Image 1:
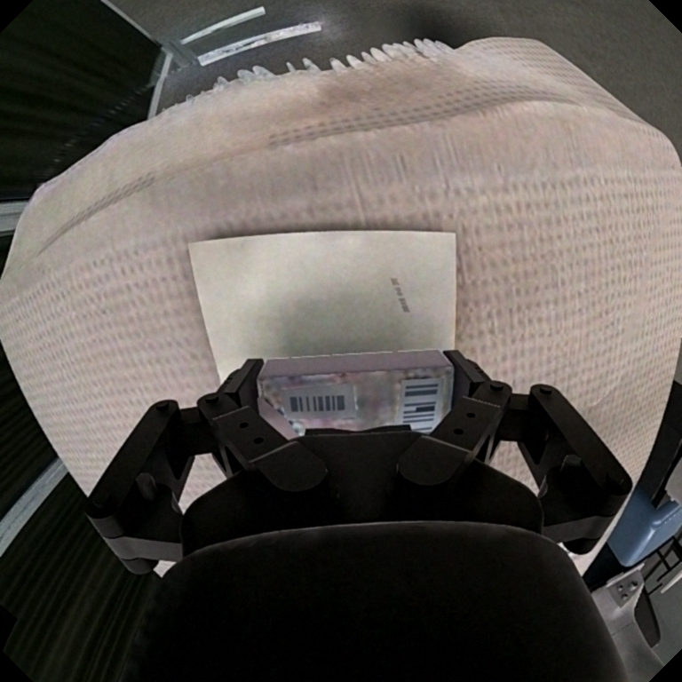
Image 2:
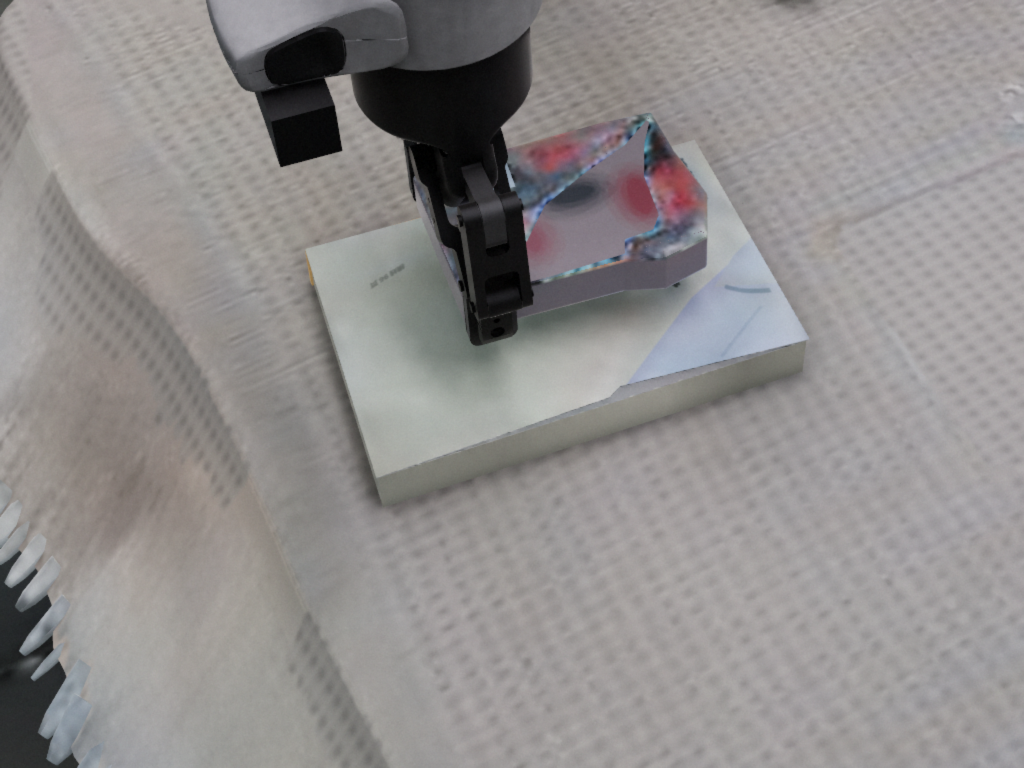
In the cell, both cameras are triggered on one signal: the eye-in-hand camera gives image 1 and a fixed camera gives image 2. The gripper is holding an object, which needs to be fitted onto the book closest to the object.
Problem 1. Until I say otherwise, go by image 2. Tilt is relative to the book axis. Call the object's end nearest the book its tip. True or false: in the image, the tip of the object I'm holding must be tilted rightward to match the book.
False
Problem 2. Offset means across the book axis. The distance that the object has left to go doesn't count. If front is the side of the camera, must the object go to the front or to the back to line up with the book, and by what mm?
To the front, 13 mm.
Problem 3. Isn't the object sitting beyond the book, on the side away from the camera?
Yes
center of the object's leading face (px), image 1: (351, 454)
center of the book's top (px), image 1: (335, 408)
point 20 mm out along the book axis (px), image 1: (335, 427)
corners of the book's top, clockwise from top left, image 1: (188, 244), (456, 219), (436, 507), (260, 517)
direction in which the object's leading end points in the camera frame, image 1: [-0.02, -0.33, 0.94]
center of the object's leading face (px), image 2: (570, 239)
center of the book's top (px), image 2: (545, 297)
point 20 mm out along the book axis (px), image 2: (544, 268)
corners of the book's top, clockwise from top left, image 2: (290, 252), (694, 138), (815, 343), (377, 476)
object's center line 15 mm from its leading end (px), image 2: (569, 217)
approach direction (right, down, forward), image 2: [0.03, 0.62, 0.78]
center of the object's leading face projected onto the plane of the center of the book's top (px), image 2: (570, 276)
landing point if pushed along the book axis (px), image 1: (350, 428)
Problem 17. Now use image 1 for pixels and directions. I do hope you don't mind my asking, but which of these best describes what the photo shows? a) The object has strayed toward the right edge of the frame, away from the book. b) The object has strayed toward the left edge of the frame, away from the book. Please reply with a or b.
a
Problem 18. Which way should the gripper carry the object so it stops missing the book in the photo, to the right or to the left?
It should carry it to the left.
